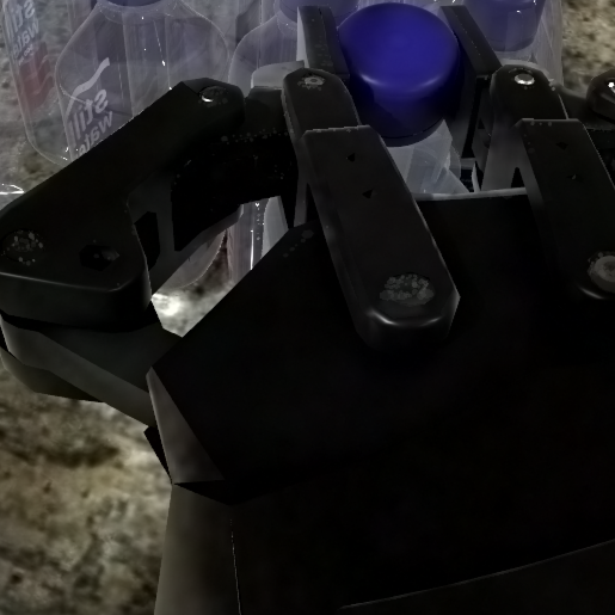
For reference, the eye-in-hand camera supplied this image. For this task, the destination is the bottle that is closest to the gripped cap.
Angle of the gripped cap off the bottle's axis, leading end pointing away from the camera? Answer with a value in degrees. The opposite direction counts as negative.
+9
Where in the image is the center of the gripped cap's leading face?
[387, 98]
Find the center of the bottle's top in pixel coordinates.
[412, 112]
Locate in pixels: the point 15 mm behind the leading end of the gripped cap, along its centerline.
[394, 57]
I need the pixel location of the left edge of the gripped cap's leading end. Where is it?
[328, 87]
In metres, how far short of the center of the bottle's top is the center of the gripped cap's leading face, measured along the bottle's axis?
0.005 m
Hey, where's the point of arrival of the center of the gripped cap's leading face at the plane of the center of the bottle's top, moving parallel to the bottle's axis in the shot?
[385, 112]
